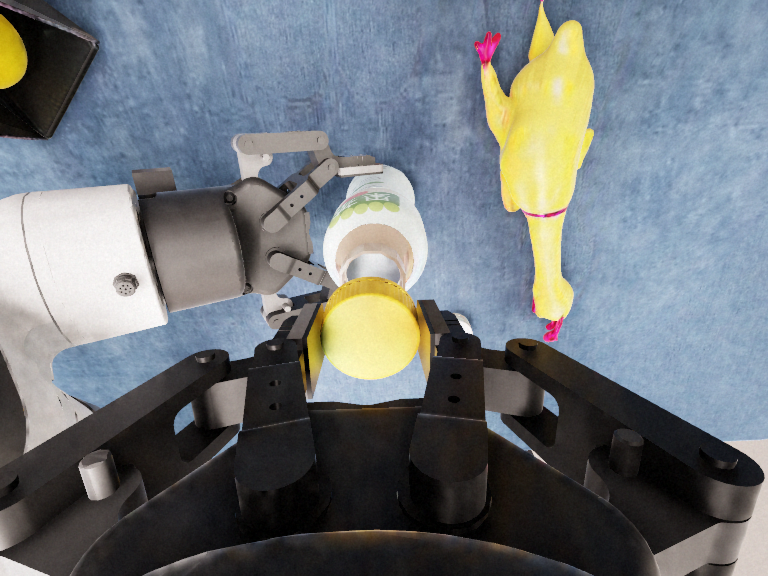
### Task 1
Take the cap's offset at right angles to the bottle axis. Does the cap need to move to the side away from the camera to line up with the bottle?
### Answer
No

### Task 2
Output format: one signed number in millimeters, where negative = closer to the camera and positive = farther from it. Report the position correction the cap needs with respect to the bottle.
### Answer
-3.1

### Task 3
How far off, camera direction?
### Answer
3.1 mm too far from the camera.
